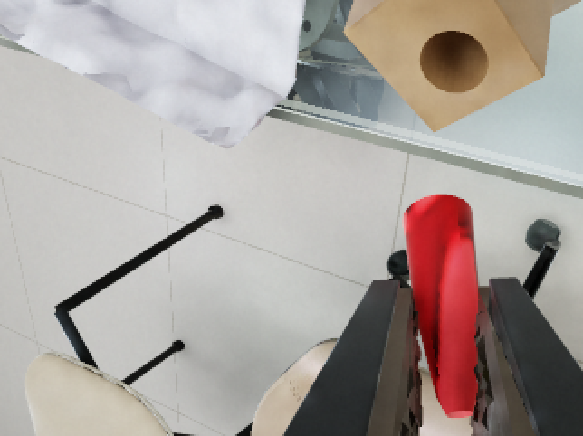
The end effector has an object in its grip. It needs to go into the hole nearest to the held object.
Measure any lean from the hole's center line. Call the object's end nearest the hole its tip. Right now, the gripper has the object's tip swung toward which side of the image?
Left
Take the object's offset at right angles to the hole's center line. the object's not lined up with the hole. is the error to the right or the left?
to the right
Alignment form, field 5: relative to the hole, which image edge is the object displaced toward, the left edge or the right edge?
Right edge
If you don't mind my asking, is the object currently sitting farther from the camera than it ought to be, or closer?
farther
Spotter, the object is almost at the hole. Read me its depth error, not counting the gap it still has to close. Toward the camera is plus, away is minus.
-1 mm
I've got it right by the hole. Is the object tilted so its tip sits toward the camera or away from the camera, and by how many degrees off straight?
Tip away from the camera, 2.5°
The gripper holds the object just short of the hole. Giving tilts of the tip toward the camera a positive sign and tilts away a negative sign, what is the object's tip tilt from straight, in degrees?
-2.5°
